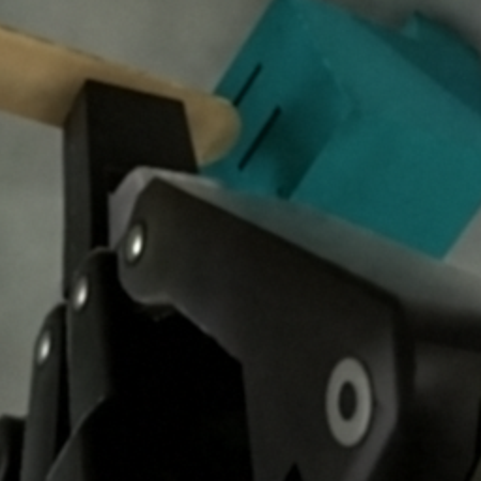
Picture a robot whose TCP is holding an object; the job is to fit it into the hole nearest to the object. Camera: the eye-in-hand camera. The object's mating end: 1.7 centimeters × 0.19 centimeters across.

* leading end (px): (234, 141)
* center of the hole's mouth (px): (259, 138)
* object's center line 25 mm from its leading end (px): (135, 111)
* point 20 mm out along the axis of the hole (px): (183, 115)
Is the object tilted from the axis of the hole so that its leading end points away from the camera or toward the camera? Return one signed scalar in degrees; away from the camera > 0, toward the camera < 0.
+1
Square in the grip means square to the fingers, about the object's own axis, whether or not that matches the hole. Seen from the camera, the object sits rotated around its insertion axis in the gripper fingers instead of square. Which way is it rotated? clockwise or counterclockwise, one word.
counterclockwise
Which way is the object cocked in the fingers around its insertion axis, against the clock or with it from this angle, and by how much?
Against the clock, 9°
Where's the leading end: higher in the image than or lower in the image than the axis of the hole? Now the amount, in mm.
lower, 2.1 mm
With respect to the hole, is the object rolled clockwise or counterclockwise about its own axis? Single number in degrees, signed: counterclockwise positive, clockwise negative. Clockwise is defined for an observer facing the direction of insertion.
+2
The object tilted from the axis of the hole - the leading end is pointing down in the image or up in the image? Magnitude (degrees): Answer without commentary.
down, 1°
